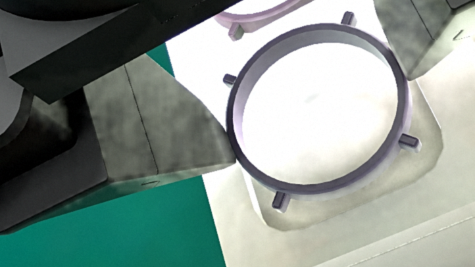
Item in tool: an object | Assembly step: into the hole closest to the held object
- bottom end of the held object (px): (319, 115)
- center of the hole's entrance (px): (325, 124)
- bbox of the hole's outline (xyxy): [219, 13, 460, 246]
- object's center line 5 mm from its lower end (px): (313, 108)
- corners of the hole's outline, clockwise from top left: (219, 95), (383, 13), (460, 163), (263, 246)
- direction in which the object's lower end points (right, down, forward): [0.45, 0.31, 0.84]
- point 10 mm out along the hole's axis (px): (312, 105)
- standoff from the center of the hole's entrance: 6.0 mm
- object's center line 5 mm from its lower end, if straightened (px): (312, 105)
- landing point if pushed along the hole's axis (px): (326, 127)

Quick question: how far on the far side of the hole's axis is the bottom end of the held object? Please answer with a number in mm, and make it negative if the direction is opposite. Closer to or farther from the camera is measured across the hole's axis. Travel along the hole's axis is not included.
-0.9

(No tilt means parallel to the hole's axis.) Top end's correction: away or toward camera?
away
